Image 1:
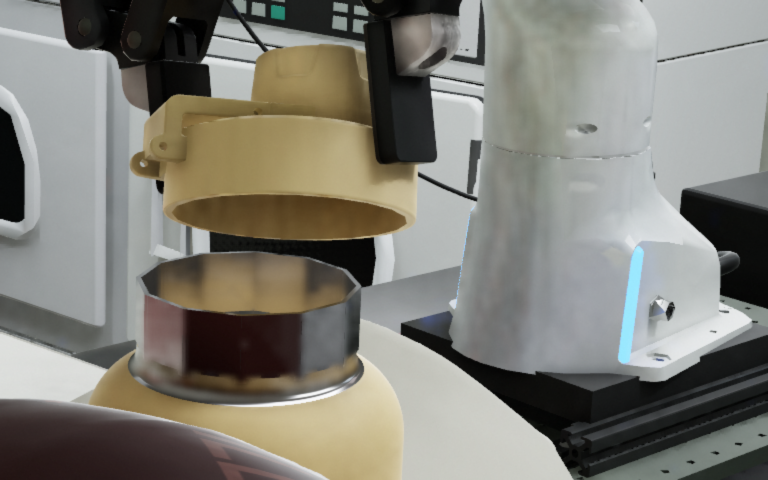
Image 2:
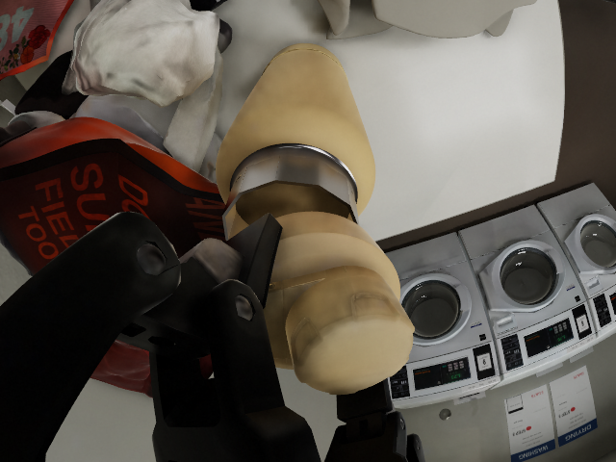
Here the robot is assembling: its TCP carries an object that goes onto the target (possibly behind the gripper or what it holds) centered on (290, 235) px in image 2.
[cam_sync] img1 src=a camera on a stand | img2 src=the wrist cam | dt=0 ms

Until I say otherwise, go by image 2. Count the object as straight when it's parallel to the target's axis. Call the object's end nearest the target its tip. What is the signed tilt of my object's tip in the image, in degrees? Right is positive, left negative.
-8°
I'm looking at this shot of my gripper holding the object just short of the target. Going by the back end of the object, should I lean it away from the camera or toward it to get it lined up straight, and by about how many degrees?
Away from the camera, 24°
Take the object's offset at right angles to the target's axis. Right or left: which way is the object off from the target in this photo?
It's off to the right.
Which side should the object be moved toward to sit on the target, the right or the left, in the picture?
left
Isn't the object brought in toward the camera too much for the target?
No
